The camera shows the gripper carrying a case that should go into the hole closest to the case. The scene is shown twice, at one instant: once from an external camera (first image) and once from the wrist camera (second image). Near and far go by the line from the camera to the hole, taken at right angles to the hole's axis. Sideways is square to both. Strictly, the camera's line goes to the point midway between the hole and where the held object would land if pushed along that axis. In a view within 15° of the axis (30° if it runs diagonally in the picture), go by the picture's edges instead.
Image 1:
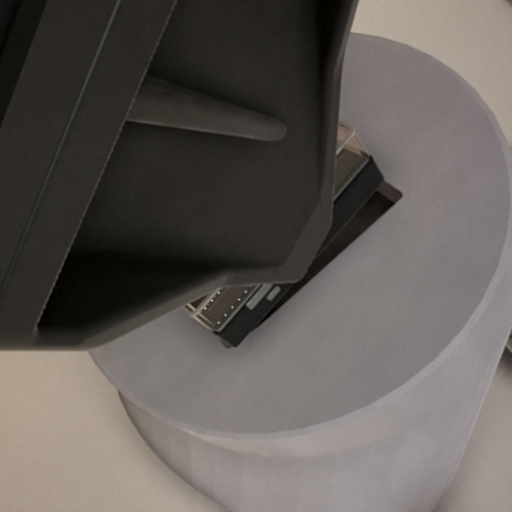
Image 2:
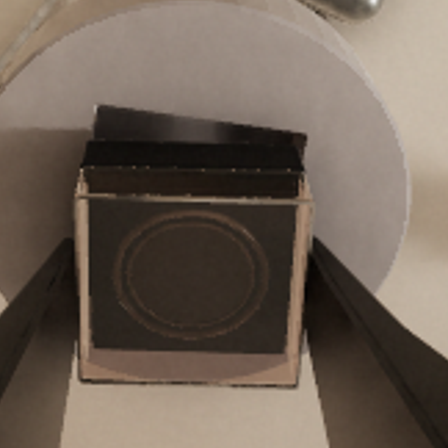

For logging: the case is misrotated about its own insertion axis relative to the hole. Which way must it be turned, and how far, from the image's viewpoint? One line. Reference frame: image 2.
clockwise 8 degrees

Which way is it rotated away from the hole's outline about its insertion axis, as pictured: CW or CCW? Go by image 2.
CCW

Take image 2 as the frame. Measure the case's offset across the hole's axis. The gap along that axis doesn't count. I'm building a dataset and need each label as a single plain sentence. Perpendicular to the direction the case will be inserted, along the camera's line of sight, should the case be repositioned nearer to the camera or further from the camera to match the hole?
It should be repositioned nearer to the camera.

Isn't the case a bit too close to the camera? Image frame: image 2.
No
